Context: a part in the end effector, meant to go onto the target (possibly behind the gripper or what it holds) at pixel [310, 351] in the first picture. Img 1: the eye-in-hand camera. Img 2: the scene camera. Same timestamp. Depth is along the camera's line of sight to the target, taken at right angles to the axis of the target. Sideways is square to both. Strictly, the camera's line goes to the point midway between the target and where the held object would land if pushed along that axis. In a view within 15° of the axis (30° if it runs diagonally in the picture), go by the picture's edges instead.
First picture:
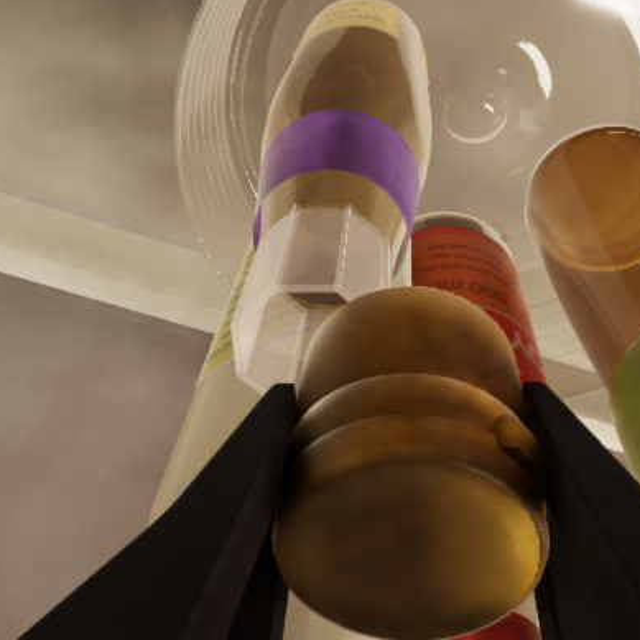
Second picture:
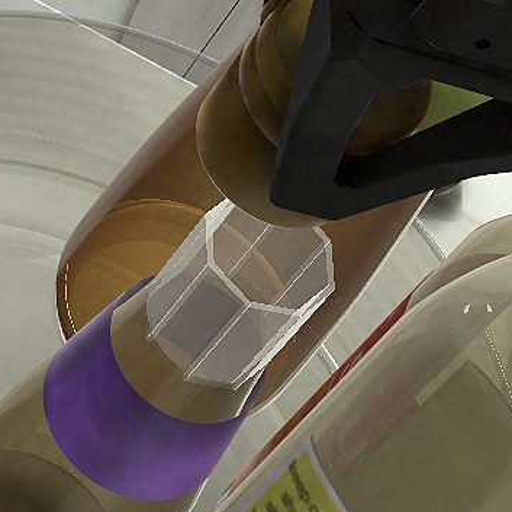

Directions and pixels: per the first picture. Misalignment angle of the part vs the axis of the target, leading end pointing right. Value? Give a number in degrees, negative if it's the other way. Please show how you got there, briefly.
Leading end at (409, 373)
30 mm back along its center line: (410, 534)
If it were straight, that would be at (412, 533)
The difference has a component of 2.4 px left
At about 8.11 px/mm, that's 2.4 / 8.11 = 0.3 mm
Its tail end leans asin(0.3 / 30) = 1° that way, so its leading end points right
=> 1
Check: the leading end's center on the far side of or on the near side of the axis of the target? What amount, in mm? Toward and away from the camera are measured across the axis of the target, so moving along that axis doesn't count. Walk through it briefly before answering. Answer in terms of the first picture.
The first picture: leading end at (409, 373), target at (310, 351)
The second picture: leading end at (275, 153), target at (270, 251)
Let g be the gap along the axis, d the offset away from the first picture's camera, and s the offset to the right in the first picture
s ≈ 16.8 mm
In the first picture it looks 0.9 mm out along the axis: 0.62 g + 0.78 d - 0.08 s = 0.9
In the second picture it looks -11.4 mm across the axis (right is positive): 0.86 d - 0.51 s = -11.4
Solving: g = 7.8 mm, d = -3.3 mm
=> 3.3 mm to the near side
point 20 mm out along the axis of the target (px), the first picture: (295, 436)
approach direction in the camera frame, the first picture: [0.02, -0.40, 0.92]
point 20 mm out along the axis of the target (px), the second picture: (316, 197)
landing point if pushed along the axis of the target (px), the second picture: (257, 175)
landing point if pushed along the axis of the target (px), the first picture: (409, 342)
